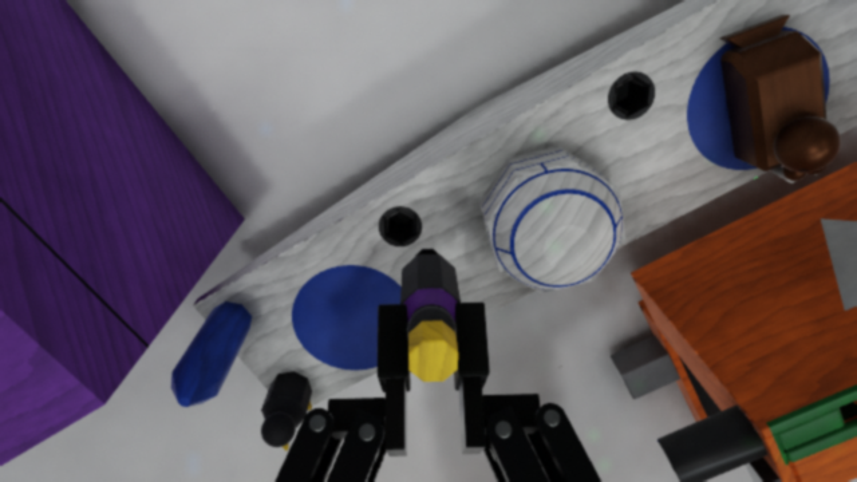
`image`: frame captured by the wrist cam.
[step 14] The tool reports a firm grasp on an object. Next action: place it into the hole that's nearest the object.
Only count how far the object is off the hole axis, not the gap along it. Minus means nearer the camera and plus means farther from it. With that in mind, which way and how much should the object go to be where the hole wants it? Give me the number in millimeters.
-1 mm
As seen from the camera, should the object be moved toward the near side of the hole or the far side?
near
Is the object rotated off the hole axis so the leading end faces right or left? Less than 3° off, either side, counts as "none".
none
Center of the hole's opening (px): (400, 226)
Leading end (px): (427, 256)
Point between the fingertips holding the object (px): (430, 304)
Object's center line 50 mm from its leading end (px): (433, 357)
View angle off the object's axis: 24°
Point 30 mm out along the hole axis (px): (398, 268)
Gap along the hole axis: 20 mm
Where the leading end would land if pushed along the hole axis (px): (425, 229)
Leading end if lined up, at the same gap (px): (399, 253)
